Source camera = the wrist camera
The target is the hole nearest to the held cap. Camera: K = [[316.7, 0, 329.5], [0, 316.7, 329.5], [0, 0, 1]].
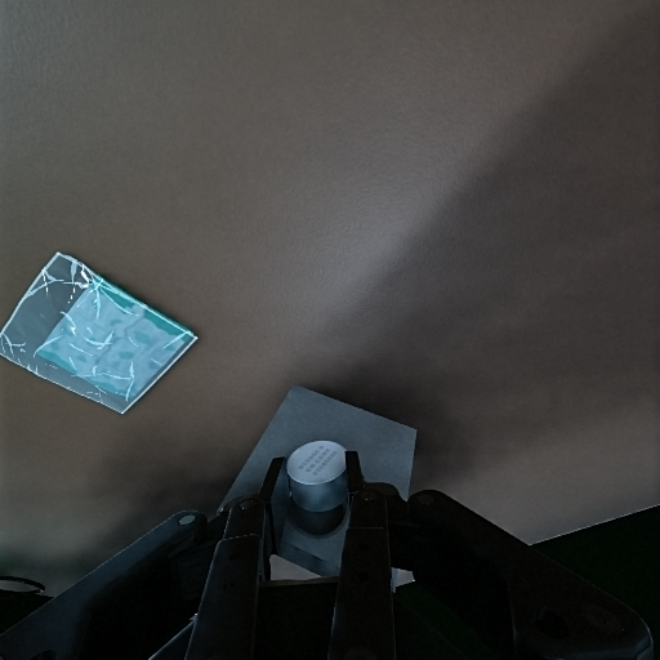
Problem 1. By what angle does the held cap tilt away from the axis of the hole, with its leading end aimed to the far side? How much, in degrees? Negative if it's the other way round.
-17
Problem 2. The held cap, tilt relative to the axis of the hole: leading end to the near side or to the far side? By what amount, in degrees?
17° to the near side
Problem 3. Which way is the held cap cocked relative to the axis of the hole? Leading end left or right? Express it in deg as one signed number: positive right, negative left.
20
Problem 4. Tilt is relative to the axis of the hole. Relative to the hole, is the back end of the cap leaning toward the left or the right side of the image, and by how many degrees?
Toward the left side, 20 degrees
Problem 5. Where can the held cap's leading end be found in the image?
[321, 486]
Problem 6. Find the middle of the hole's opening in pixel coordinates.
[317, 502]
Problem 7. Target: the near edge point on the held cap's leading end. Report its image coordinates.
[311, 511]
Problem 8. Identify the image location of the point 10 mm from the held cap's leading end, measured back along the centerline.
[319, 469]
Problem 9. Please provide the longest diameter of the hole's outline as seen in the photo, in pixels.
62
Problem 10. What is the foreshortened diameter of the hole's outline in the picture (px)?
58
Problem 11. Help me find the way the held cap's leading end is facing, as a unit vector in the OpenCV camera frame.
[0.12, 0.95, 0.29]
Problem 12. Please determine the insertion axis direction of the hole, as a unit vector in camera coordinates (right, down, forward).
[-0.15, 0.78, 0.61]
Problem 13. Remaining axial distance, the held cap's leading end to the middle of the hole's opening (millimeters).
17.6 mm
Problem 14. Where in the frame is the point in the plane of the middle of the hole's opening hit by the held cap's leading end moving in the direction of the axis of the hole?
[317, 502]
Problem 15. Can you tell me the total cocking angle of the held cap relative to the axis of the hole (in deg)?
26
